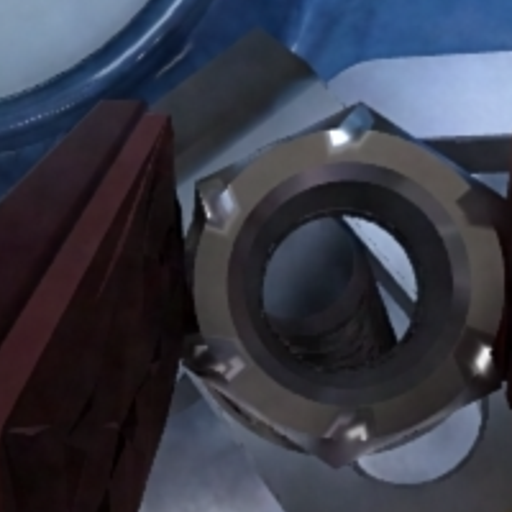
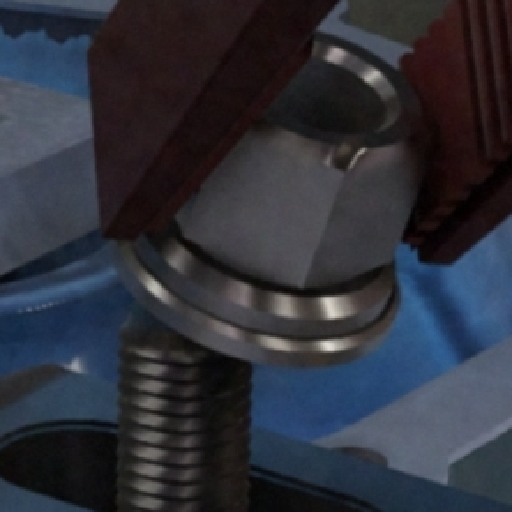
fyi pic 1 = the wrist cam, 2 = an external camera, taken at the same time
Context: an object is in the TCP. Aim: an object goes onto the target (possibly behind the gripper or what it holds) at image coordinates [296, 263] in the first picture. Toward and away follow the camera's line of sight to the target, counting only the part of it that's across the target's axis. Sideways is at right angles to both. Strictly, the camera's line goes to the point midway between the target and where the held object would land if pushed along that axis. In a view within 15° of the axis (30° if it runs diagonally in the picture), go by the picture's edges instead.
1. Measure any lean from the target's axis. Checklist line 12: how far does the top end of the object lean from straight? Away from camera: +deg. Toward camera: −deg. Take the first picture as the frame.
-19.1°
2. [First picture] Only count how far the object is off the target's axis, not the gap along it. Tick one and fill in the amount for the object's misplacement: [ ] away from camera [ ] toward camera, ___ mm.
Toward camera, 7 mm
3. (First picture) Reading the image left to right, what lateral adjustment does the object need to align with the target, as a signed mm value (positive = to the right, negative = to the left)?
-2 mm
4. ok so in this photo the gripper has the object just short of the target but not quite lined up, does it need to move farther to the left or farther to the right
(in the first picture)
farther to the left
